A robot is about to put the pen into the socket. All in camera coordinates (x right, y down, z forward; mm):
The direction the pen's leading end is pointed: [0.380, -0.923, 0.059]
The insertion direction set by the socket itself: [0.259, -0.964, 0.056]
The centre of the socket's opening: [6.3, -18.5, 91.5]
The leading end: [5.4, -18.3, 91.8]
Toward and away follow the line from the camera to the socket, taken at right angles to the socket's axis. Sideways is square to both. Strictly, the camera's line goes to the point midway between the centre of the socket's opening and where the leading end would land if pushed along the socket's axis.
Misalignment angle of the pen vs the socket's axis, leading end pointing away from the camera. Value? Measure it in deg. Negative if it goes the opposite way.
0.3
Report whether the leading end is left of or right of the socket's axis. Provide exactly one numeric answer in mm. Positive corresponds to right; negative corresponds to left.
-0.8
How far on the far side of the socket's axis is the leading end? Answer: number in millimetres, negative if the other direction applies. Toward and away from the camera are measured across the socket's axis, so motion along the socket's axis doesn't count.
0.3
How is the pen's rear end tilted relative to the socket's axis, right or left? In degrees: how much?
7.3 degrees left
